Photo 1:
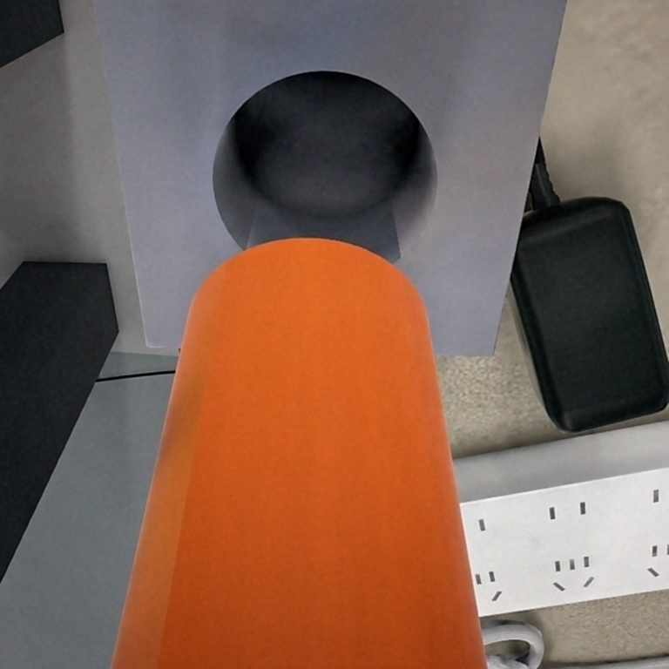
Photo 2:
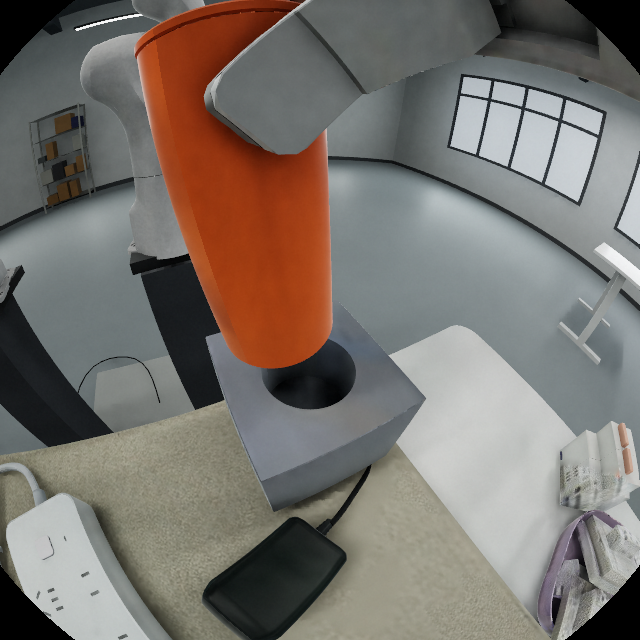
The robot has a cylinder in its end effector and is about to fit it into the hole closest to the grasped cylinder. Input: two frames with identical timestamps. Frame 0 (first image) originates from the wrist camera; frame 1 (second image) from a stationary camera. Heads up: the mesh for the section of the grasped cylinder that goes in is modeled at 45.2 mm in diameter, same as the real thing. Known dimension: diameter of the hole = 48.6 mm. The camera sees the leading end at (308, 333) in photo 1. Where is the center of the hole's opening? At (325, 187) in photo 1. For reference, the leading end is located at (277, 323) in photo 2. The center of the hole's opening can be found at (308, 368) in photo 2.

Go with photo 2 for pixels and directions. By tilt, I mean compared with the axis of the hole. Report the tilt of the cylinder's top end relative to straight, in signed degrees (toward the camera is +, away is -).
+5°
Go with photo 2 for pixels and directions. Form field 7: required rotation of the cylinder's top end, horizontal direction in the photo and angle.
Right, 8°
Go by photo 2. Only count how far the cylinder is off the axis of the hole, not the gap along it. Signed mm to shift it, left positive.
-15.0 mm
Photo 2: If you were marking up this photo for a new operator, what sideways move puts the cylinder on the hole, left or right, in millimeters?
Right, 15.0 mm
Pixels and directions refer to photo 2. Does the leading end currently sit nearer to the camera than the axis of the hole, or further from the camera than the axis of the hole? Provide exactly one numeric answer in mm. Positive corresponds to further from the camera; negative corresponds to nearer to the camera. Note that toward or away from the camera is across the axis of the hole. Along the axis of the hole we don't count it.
-4.8
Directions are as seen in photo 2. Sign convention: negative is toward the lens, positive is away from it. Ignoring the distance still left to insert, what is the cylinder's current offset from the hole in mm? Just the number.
-4.8
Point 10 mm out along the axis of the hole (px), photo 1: (324, 205)
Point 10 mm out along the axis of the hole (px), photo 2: (309, 355)
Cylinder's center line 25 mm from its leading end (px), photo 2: (267, 275)
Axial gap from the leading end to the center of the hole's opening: 34.8 mm
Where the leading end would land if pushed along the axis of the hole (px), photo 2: (278, 374)
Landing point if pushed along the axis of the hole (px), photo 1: (312, 250)
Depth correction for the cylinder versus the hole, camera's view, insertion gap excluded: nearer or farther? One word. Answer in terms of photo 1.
nearer
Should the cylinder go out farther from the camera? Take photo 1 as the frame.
No
